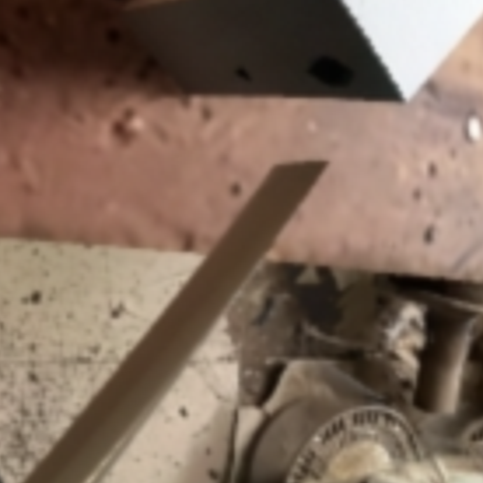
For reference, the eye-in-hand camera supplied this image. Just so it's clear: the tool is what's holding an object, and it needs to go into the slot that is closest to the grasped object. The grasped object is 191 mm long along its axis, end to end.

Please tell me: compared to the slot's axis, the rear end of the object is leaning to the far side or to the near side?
Near side
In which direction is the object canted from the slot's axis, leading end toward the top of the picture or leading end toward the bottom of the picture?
Up
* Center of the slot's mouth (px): (329, 71)
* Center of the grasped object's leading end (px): (301, 163)
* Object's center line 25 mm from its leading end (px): (219, 277)
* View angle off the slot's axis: 61 degrees
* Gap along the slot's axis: 18.4 mm
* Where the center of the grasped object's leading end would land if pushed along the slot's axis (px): (367, 91)
